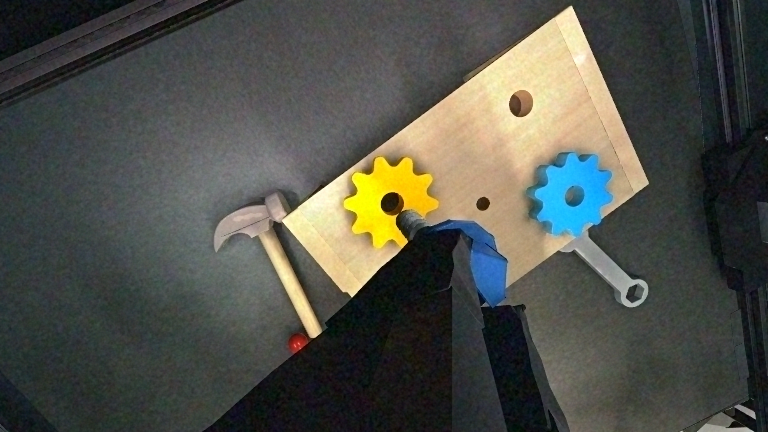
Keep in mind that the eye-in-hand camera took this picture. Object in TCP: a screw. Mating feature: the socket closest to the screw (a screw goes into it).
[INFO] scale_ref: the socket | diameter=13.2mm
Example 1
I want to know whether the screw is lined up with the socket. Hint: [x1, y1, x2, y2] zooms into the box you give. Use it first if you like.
[350, 160, 450, 260]
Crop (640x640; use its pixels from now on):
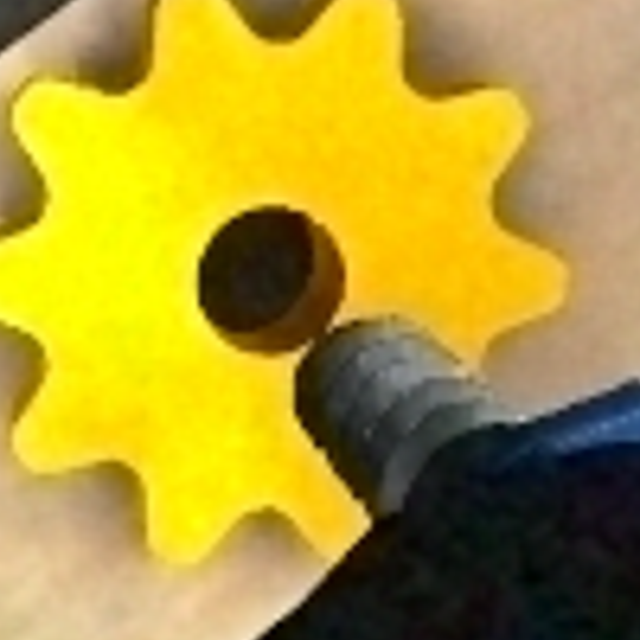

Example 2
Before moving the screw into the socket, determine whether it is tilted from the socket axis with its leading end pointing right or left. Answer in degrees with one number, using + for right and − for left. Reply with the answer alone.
-7

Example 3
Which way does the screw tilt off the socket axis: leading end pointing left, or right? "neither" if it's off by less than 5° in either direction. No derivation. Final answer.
Left

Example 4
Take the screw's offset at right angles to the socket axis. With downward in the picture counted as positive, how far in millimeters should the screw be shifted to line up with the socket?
-3 mm

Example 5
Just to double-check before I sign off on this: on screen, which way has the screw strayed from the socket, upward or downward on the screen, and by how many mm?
Downward, 3 mm

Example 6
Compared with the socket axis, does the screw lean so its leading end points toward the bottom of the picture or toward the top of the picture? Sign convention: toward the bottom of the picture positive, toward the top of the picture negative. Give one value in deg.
-9

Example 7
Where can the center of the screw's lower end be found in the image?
(359, 385)

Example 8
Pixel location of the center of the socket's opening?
(271, 281)

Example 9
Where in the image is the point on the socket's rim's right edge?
(345, 280)

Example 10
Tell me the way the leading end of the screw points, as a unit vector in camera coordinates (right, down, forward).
[-0.25, -0.35, 0.90]

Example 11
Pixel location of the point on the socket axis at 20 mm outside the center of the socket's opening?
(312, 324)

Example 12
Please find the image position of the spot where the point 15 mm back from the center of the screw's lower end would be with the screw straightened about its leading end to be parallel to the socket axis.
(407, 435)

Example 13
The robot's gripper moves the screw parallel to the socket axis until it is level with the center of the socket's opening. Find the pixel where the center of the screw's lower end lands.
(290, 312)

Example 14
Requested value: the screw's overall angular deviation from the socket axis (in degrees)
11°
